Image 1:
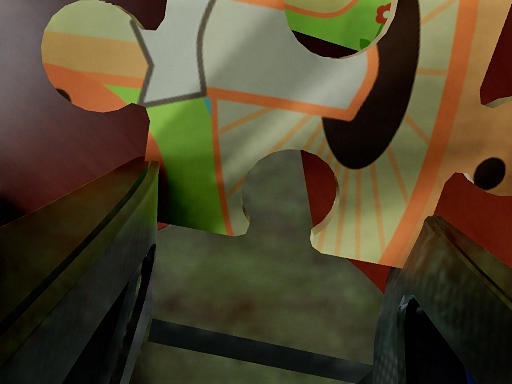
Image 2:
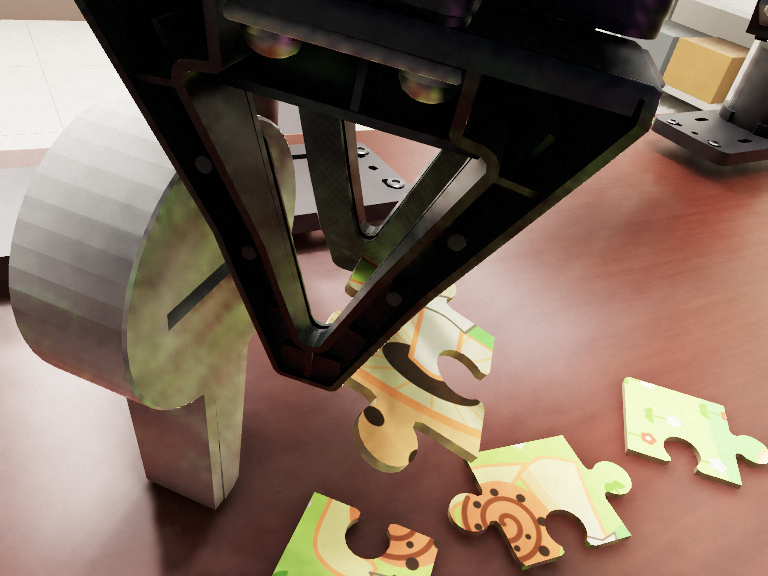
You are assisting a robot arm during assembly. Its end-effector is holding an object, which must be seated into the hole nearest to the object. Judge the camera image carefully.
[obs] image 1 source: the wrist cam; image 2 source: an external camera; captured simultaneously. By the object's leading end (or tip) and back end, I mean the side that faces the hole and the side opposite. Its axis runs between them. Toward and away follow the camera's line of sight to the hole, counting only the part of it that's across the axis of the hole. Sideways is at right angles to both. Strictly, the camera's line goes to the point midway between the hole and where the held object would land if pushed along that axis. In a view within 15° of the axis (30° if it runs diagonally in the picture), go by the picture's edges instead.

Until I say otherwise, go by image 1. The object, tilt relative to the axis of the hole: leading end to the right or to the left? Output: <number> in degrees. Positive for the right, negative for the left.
+15
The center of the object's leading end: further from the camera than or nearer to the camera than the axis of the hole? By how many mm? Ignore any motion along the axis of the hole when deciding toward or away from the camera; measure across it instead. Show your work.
Image 1: leading end at (277, 241), hole at (269, 354)
Image 2: leading end at (339, 299), hole at (227, 267)
Let g be the gap along the axis, d the offset away from image 1's camera, and s the offset to the right in image 1
s ≈ -8.4 mm
In image 1 it looks 13.2 mm out along the axis: 0.56 g + 0.83 d + 0.07 s = 13.2
In image 2 it looks 25.4 mm out along the axis: 0.91 g + 0.12 d - 0.41 s = 25.4
Solving: g = 24.1 mm, d = 0.4 mm
Answer: 0.4 mm further
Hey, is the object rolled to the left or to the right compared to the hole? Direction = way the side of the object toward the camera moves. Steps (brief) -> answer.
Across its leading end, its midline runs from (138, 214) to (409, 266)
Matched to the hole, that would run from (137, 217) to (407, 263)
So it's rolled about 3° to the left
Answer: left
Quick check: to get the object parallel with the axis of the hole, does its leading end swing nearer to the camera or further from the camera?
further
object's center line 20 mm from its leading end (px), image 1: (311, 106)
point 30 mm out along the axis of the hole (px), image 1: (343, 249)
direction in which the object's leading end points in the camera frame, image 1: [-0.21, 0.92, 0.32]
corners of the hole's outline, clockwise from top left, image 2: (167, 314), (274, 216), (273, 231), (168, 331)
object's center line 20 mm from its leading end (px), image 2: (411, 346)
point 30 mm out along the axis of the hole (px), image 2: (352, 312)
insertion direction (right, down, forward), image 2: [-0.93, -0.33, 0.19]
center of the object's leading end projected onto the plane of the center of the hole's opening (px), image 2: (244, 265)
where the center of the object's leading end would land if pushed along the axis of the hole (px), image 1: (231, 325)
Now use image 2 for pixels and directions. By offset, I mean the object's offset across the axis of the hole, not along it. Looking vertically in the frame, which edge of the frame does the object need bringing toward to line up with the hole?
The bottom edge
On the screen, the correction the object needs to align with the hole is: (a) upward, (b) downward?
(b) downward
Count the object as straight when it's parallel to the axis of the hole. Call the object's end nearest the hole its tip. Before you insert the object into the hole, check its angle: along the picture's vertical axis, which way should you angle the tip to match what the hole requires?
Down
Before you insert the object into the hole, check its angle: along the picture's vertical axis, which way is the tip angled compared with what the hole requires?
Up
